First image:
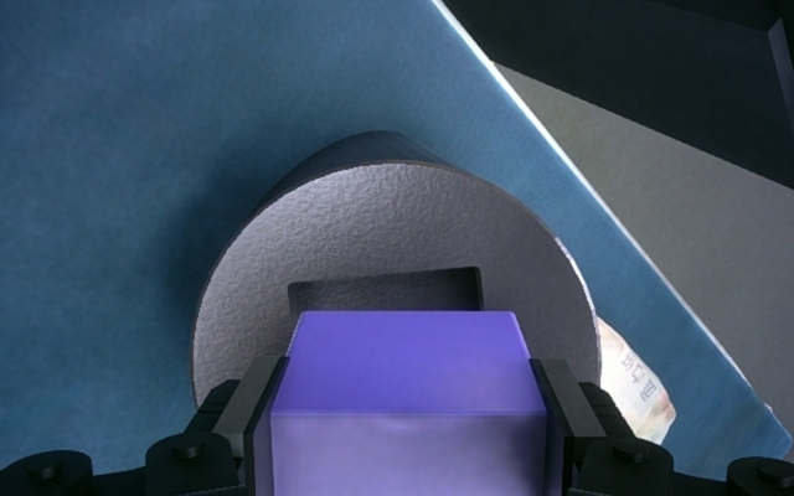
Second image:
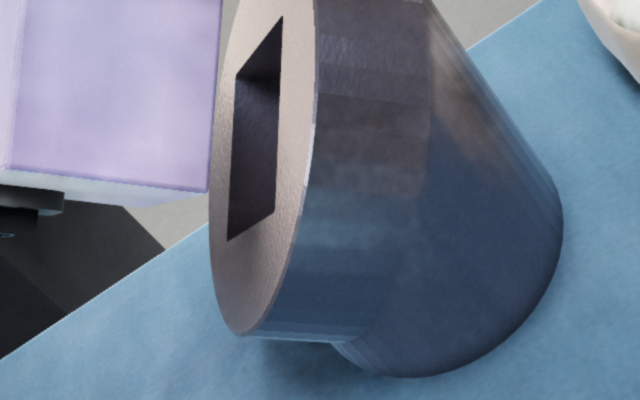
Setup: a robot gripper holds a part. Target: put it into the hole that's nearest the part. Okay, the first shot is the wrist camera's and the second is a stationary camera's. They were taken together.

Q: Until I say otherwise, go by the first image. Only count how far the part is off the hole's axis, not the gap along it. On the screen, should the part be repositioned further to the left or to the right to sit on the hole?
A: It should be repositioned further to the left.
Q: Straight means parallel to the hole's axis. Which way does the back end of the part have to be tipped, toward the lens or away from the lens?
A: Toward the lens
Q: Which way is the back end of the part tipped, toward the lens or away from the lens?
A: Away from the lens
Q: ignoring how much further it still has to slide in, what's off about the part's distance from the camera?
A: it's too far
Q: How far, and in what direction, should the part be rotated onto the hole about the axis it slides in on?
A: 5 degrees counterclockwise
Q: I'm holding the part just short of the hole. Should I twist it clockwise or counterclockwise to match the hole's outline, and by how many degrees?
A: Counterclockwise, 5 degrees.
